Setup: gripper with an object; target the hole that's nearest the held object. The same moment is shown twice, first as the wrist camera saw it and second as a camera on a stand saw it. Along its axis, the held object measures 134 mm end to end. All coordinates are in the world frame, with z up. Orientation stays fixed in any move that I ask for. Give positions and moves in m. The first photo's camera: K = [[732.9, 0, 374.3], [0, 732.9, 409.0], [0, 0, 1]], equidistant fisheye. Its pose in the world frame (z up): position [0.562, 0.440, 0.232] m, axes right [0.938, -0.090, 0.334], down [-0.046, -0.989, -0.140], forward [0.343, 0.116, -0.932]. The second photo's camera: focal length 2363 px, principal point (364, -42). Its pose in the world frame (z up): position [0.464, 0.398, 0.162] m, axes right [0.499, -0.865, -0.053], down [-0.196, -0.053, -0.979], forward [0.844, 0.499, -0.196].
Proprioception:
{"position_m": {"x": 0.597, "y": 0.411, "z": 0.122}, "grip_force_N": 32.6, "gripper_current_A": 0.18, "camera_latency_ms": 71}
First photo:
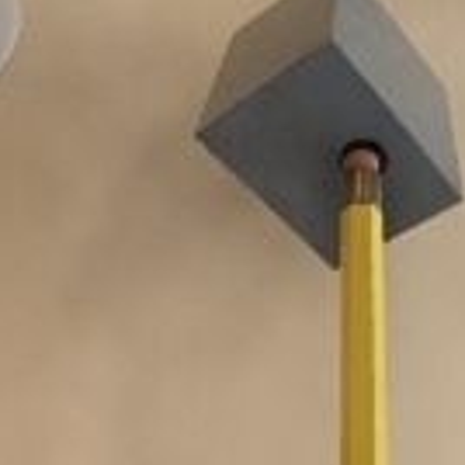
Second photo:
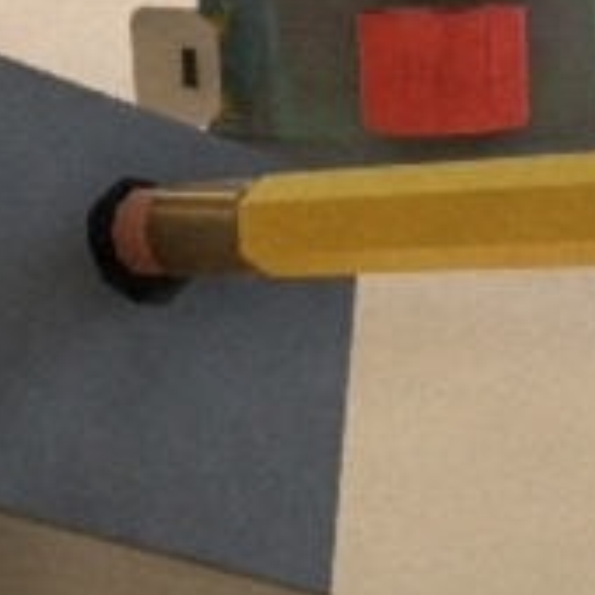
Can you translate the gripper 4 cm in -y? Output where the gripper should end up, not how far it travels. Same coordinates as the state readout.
{"x": 0.597, "y": 0.371, "z": 0.122}

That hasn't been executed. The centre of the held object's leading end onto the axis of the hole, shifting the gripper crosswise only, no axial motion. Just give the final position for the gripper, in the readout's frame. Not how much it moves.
{"x": 0.598, "y": 0.411, "z": 0.121}
